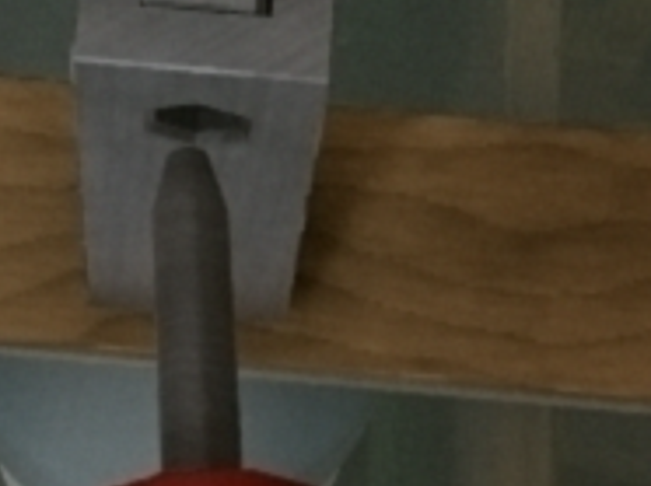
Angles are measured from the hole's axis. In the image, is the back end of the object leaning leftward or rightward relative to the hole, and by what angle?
Rightward, 7°

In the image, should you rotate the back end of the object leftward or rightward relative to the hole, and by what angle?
Leftward, 7°

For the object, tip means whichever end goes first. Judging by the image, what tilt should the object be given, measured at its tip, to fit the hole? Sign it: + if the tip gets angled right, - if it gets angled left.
7°

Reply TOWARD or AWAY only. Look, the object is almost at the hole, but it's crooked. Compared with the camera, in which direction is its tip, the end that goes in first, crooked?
AWAY

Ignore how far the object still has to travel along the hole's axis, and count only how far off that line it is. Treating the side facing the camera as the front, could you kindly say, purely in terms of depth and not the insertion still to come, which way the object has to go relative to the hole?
Toward the back
